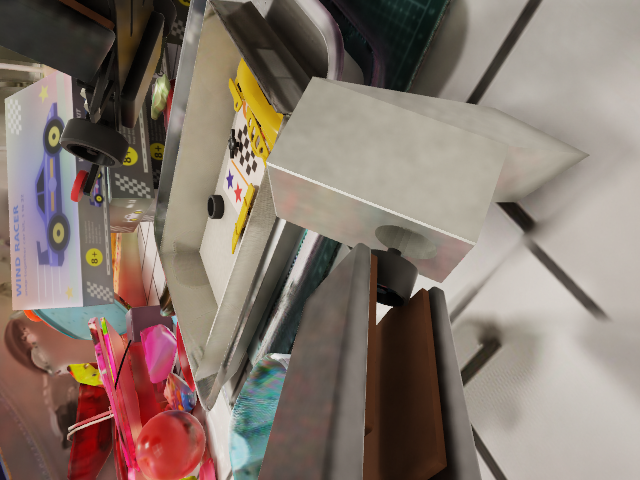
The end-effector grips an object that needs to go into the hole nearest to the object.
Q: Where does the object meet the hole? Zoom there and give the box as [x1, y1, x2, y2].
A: [320, 190, 460, 330]
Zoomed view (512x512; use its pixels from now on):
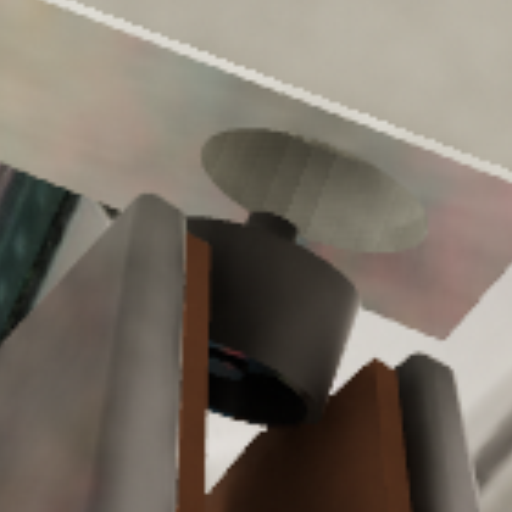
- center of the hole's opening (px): [312, 193]
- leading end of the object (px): [273, 224]
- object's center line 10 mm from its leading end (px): [228, 343]
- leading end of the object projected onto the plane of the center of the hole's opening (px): [285, 194]
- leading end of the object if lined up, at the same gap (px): [299, 224]
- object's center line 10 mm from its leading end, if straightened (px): [225, 342]
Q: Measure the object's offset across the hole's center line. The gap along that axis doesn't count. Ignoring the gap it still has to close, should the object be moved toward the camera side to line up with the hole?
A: Yes
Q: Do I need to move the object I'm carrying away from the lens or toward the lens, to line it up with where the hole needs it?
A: I need to move it toward the lens.
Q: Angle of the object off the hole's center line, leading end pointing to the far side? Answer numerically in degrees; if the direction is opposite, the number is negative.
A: 0
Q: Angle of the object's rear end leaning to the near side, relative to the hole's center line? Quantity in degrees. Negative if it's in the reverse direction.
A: 0
